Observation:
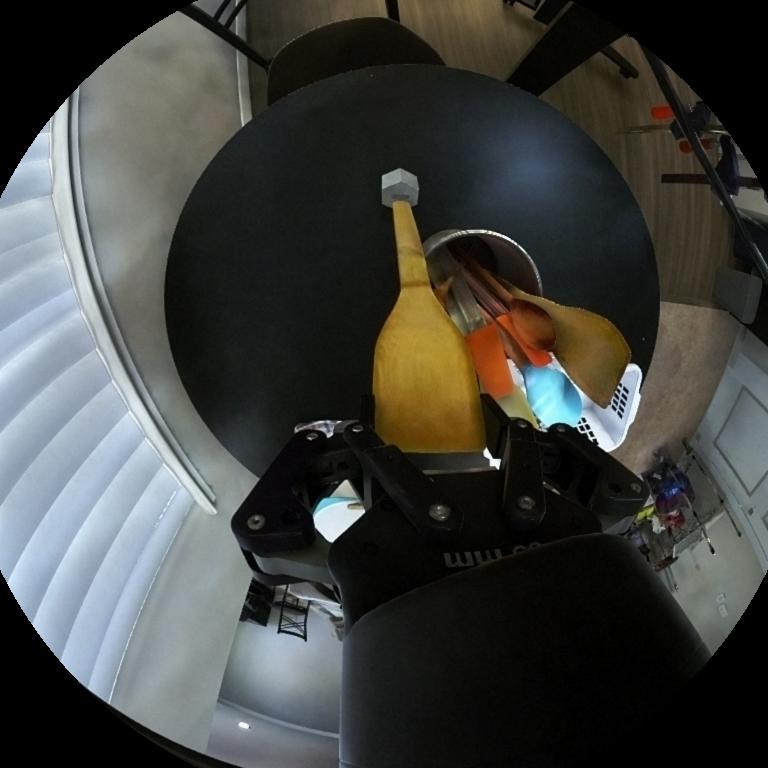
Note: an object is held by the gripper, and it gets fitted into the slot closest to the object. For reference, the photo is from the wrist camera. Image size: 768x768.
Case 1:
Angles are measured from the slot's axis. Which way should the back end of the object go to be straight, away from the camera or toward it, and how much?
Away from the camera, 16 degrees.
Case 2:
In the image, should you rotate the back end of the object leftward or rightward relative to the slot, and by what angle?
Leftward, 2°
